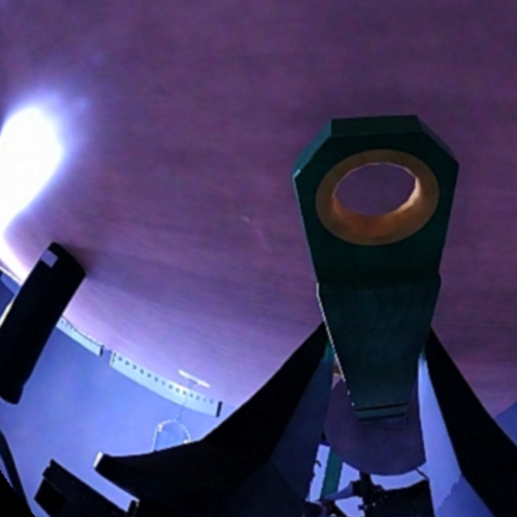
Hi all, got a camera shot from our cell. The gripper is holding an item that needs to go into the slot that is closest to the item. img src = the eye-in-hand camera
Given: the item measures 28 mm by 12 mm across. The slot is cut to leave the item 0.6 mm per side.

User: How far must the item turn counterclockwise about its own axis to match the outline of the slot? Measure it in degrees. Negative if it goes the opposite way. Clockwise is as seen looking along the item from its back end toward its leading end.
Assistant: -16

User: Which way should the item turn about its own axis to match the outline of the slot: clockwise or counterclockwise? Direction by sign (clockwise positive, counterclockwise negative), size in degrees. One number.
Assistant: 16

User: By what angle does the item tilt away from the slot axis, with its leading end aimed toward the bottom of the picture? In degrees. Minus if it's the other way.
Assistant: 0

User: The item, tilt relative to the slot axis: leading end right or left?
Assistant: Left

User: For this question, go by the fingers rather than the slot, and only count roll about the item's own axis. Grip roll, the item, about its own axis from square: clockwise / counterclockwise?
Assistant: Counterclockwise
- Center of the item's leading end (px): x=380, y=410
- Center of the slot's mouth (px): x=383, y=416
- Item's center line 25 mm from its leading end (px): x=380, y=401
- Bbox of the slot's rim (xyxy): [359, 404, 406, 428]
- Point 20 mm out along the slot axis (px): x=379, y=410

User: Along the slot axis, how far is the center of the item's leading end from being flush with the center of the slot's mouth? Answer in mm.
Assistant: Unclear from nearly end-on: about 0 to 21 mm. A side view would help.
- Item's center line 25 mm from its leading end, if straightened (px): x=376, y=401
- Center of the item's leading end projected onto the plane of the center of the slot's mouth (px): x=383, y=415
